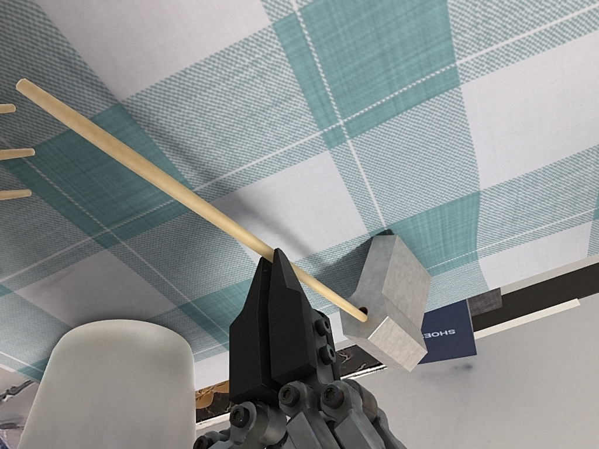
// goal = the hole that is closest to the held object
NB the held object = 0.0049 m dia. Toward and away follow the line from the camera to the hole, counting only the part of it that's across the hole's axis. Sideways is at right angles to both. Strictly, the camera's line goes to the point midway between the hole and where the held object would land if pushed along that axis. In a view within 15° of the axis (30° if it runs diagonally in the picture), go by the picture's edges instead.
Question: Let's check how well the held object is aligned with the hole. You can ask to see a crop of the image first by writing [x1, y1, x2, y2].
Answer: [300, 270, 400, 370]
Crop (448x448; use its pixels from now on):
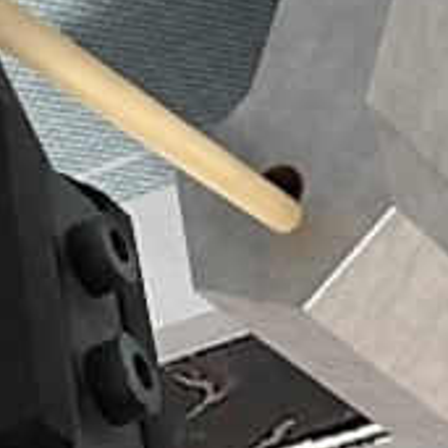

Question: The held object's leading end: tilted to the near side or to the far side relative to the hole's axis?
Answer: far side

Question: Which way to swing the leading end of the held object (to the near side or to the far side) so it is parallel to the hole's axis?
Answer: near side

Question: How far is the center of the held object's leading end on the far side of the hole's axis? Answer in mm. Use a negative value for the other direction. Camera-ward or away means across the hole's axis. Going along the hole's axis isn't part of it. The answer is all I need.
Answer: -3.7

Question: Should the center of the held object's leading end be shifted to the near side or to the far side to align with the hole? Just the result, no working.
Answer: far side

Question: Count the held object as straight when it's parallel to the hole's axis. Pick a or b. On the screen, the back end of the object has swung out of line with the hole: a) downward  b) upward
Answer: a

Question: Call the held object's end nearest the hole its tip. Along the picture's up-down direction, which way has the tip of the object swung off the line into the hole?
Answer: Upward
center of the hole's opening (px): (278, 190)
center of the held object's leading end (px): (285, 215)
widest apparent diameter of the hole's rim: 50 px
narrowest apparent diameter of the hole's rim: 41 px
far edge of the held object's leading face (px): (271, 204)
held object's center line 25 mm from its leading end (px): (208, 162)
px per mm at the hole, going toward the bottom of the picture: 7.4
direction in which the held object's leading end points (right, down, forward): [0.50, 0.44, 0.75]
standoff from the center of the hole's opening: 0.4 mm
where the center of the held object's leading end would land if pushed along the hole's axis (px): (286, 216)
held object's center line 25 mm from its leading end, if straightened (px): (189, 135)
